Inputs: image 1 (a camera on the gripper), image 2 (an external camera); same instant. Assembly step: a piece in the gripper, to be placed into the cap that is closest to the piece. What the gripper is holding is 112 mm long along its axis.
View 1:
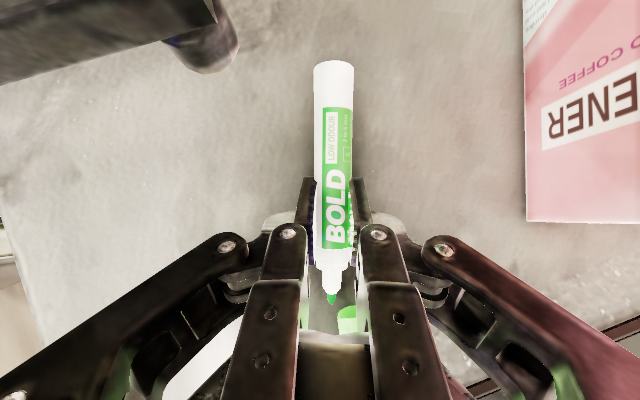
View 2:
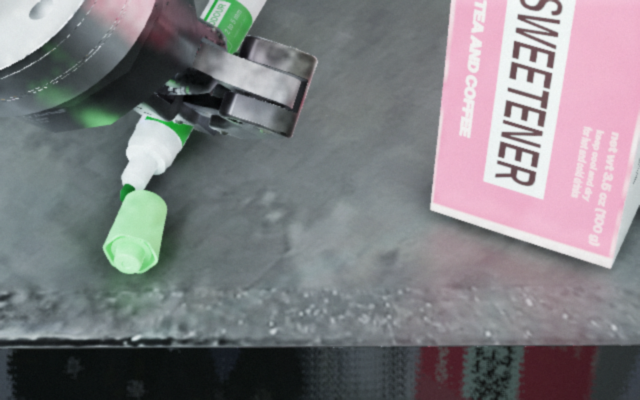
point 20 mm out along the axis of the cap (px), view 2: (158, 165)
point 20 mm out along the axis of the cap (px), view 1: (343, 270)

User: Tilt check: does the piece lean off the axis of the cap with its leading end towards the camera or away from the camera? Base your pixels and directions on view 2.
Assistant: away

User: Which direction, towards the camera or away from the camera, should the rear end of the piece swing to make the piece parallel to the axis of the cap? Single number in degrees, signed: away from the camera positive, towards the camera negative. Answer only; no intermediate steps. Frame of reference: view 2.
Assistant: 11
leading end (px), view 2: (122, 200)
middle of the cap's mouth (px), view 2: (145, 205)
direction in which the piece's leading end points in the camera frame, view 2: [-0.38, 0.74, -0.56]
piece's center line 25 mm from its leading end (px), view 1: (331, 254)

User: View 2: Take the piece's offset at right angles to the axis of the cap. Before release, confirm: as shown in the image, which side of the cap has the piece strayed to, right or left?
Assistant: Left

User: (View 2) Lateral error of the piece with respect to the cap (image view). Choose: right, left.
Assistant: Left
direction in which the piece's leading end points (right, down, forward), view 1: [0.00, 1.00, 0.08]
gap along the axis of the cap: 0.42 cm
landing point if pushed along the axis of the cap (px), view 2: (119, 209)
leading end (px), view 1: (331, 303)
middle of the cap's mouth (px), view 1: (352, 311)
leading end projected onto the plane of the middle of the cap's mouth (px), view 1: (333, 312)
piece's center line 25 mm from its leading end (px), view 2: (152, 147)

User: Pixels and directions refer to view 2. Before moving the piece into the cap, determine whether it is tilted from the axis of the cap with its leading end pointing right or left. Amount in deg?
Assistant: 10° left

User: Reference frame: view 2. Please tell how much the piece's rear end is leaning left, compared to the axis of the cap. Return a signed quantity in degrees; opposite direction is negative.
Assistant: -10

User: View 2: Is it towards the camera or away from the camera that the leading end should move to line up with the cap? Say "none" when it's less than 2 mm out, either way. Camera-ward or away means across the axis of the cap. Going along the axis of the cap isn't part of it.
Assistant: towards
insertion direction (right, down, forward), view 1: [0.21, 0.98, -0.07]

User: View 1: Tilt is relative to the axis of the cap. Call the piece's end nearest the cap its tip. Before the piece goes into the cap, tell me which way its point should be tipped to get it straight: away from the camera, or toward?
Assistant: Toward

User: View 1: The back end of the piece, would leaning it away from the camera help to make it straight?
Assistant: Yes
